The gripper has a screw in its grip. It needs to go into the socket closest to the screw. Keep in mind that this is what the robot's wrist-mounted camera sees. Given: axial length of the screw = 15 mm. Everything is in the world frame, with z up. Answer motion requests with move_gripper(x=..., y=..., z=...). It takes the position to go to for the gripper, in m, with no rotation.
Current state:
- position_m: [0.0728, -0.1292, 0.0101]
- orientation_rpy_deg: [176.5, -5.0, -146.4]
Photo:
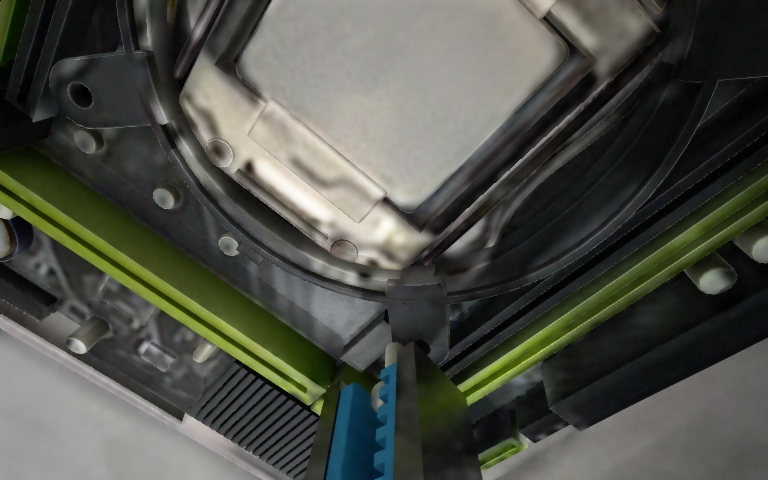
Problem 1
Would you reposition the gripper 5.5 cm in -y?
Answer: move_gripper(x=0.0728, y=-0.1842, z=0.0101)
